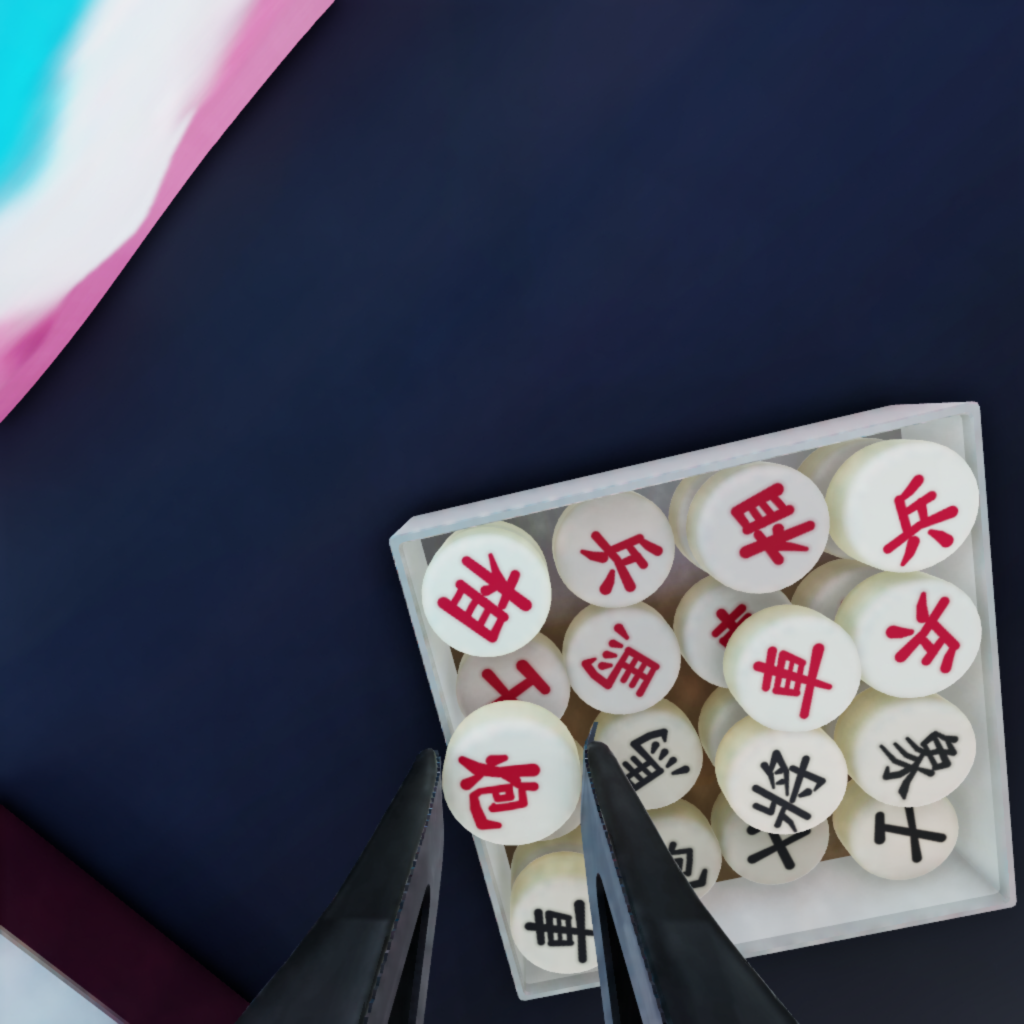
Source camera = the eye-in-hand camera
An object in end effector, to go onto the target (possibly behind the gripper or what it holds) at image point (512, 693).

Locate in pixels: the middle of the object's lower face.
(512, 756)

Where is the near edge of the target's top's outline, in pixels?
(512, 639)

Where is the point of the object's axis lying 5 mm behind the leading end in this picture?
(511, 773)

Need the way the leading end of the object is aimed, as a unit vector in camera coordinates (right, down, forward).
[0.01, -0.16, 0.99]

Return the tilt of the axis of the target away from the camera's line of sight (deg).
29.5

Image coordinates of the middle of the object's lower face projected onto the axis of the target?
(512, 728)

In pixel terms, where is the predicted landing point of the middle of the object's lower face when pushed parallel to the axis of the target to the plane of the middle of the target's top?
(512, 718)

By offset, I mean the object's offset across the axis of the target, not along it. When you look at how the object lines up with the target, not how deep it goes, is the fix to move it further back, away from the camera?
No

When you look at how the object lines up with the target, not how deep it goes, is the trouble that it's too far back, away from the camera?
Yes

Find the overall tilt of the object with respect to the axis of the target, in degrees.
1.0
